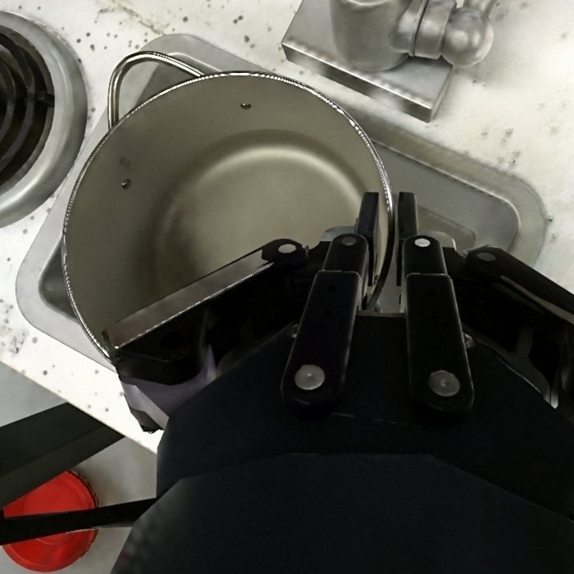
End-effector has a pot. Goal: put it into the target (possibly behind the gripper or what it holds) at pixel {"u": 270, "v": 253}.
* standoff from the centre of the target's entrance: 8 mm

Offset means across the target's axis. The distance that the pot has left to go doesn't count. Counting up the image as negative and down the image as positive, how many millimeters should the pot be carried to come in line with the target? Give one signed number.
+3 mm

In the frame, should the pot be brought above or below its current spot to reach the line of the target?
Below
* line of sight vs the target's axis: 17°
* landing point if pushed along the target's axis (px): (273, 248)
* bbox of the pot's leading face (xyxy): [171, 152, 369, 351]

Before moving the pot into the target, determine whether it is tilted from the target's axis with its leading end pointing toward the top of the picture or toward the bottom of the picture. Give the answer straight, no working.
down
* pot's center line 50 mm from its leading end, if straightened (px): (233, 238)
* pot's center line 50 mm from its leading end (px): (235, 229)
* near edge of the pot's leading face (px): (367, 270)
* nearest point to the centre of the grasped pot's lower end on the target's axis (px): (266, 252)
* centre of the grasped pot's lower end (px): (269, 247)
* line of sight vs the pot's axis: 18°
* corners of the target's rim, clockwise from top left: (164, 46), (528, 210), (395, 497), (30, 294)

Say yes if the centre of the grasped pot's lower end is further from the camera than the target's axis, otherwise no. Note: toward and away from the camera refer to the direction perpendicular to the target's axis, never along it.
no

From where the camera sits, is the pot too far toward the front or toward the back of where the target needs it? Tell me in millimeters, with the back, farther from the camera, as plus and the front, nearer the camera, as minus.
-1 mm
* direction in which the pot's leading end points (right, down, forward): [0.07, 0.19, 0.98]
